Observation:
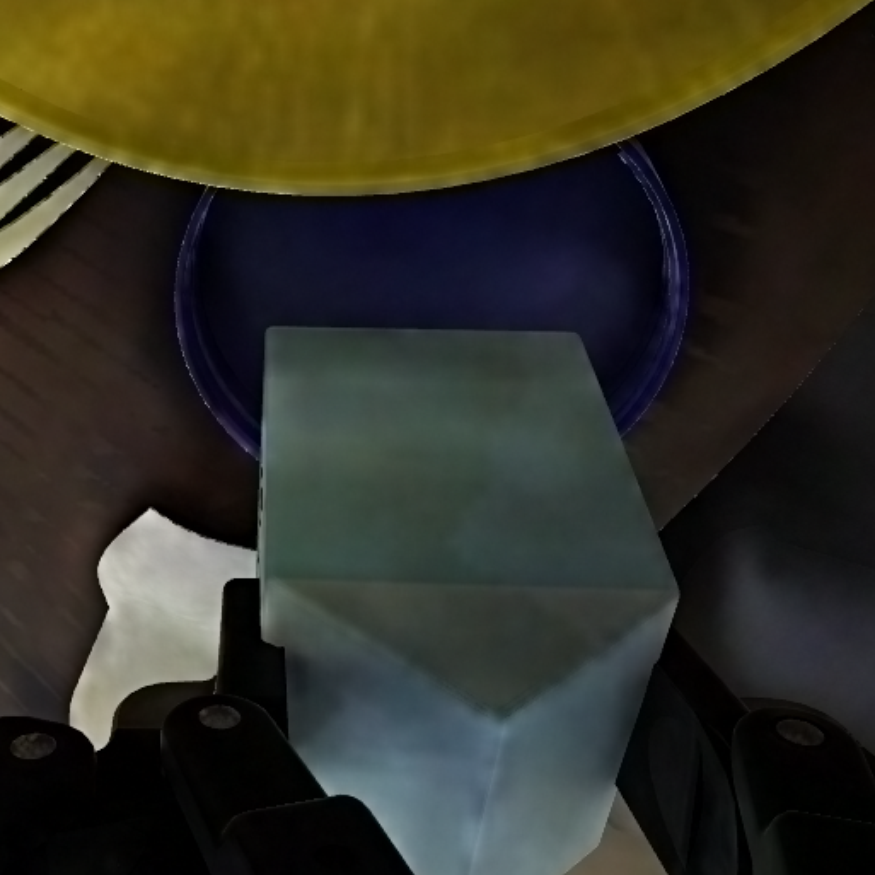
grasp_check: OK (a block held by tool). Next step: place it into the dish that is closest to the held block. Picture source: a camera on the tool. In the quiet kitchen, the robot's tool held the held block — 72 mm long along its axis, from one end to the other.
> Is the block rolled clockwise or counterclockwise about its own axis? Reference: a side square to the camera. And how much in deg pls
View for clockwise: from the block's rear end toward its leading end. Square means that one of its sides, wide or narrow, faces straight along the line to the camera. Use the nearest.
10.6 degrees clockwise
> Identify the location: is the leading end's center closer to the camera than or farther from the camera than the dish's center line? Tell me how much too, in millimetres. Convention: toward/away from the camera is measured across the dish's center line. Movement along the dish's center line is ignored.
9.0 mm farther
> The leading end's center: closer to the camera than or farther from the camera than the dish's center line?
farther
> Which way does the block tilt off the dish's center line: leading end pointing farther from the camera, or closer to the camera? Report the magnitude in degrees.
2.5 degrees closer
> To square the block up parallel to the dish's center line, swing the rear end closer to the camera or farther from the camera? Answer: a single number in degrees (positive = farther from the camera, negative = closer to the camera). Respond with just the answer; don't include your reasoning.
-2.5
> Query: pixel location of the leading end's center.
(405, 453)
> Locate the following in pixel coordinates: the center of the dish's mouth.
(422, 318)
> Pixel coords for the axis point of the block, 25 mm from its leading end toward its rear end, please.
(418, 561)
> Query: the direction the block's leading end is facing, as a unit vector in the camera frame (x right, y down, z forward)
[0.04, -0.58, 0.81]
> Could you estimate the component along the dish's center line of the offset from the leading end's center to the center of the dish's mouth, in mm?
29.0
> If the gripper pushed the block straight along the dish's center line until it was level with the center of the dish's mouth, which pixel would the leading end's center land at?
(408, 360)
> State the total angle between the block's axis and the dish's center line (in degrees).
6.1
